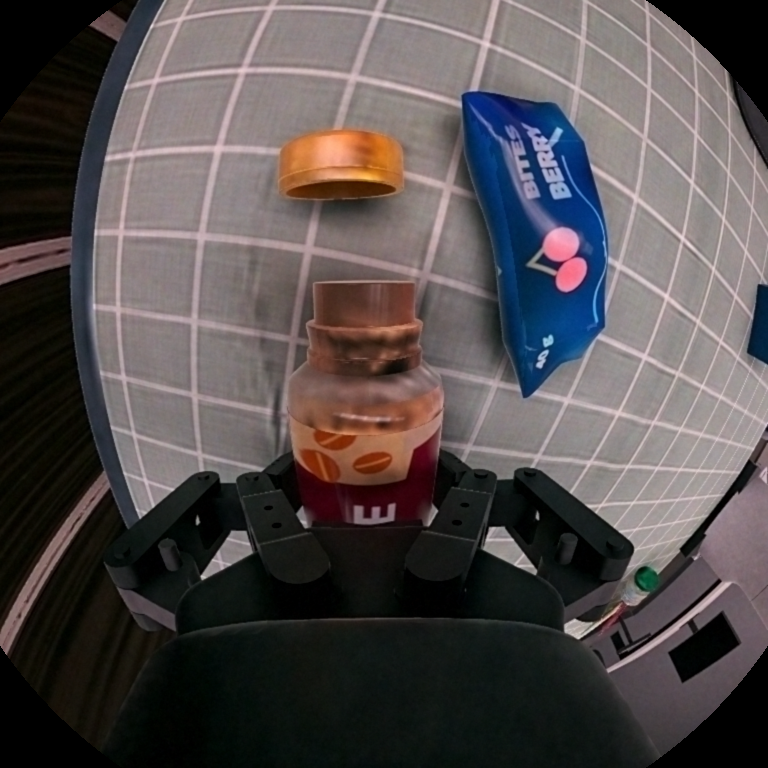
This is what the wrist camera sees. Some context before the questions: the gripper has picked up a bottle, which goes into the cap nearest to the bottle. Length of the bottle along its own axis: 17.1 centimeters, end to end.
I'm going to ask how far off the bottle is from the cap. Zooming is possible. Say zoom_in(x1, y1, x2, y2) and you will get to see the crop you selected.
zoom_in(140, 130, 610, 600)
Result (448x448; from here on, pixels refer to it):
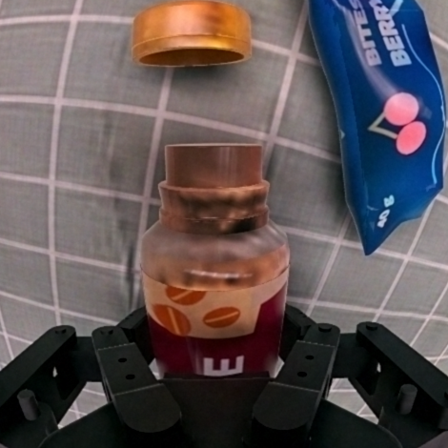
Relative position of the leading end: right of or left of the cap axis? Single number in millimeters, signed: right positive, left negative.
6.7
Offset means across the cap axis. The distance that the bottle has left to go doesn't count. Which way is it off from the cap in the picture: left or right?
Right
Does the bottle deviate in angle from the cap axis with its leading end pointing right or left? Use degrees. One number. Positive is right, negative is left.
1
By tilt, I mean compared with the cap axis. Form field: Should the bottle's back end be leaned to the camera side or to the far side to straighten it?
The back end should be leaned 5° to the far side.
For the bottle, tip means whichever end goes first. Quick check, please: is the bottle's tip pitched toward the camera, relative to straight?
No
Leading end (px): (213, 144)
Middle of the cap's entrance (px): (191, 58)
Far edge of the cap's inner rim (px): (193, 65)
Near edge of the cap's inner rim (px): (189, 48)
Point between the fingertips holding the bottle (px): (216, 316)
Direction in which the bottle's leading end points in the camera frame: [0.01, -0.94, -0.33]
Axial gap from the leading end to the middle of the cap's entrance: 29.3 mm
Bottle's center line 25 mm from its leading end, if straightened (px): (215, 213)
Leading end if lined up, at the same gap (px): (193, 145)
